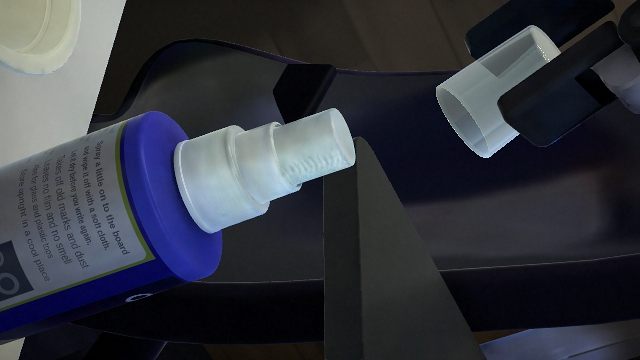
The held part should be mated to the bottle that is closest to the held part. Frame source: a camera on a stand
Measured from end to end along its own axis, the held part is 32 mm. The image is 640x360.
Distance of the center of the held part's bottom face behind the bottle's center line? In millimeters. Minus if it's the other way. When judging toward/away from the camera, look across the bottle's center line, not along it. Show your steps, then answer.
Leading end at x=462, y=122, bottle at x=344, y=136
Gap along the axis ≈ 32.7 mm
Pushed straight on, it lands at x=355, y=159
Its miss has a component of 1.9 px away from the viewer
Scale that way ≈ 0.86 px/mm
Offset = 1.9 / 0.86 = 2.2 mm
Answer: 2.2

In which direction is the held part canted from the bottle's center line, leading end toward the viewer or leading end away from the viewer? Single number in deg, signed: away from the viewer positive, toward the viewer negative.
6

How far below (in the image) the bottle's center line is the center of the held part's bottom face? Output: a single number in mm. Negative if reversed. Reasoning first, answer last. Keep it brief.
Leading end at x=462, y=122, bottle at x=344, y=136
Gap along the axis ≈ 32.7 mm
Pushed straight on, it lands at x=355, y=159
Its miss has a component of 26.0 px toward the bottom of the picture
Scale that way ≈ 3.54 px/mm
Offset = 26.0 / 3.54 = 7.3 mm
Answer: 7.3

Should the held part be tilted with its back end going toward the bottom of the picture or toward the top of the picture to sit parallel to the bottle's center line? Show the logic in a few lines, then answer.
Leading end at x=462, y=122
30 mm back along its center line: x=550, y=59
If it were straight, that would be at x=565, y=85
The difference has a component of 29.9 px toward the top of the picture
At about 3.69 px/mm, that's 29.9 / 3.69 = 8.1 mm
Its back end leans asin(8.1 / 30) = 16° that way, so its leading end points toward the bottom of the picture
Answer: down

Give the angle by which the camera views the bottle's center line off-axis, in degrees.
76

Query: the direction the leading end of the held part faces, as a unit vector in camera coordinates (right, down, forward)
[-0.76, 0.55, 0.35]

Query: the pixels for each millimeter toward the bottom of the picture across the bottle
3.5

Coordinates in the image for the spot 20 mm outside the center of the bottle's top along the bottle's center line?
x=410, y=112

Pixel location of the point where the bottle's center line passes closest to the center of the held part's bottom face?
x=452, y=97
